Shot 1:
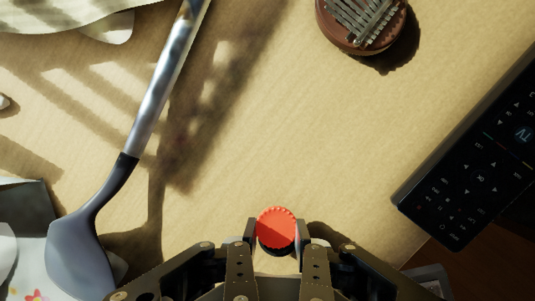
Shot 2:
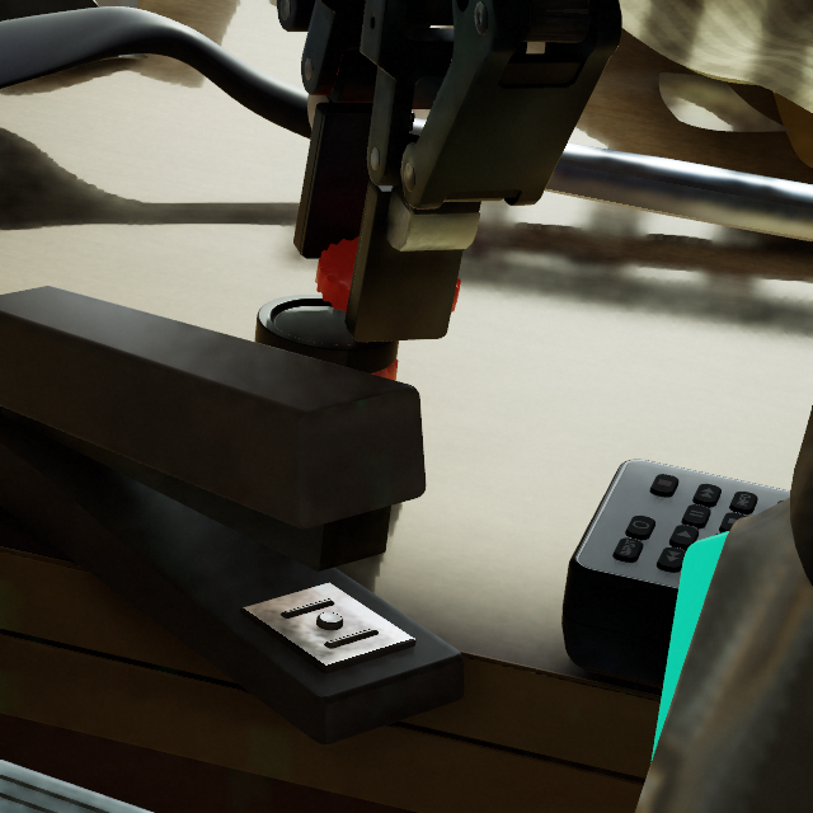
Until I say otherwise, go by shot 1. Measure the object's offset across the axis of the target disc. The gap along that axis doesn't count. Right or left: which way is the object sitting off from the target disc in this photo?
left
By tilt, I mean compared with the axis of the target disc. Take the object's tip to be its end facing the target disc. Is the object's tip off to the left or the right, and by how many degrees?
The left, 6.6°
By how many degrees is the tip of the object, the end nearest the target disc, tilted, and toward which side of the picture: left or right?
6.6° to the left
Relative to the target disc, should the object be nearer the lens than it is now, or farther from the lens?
Farther
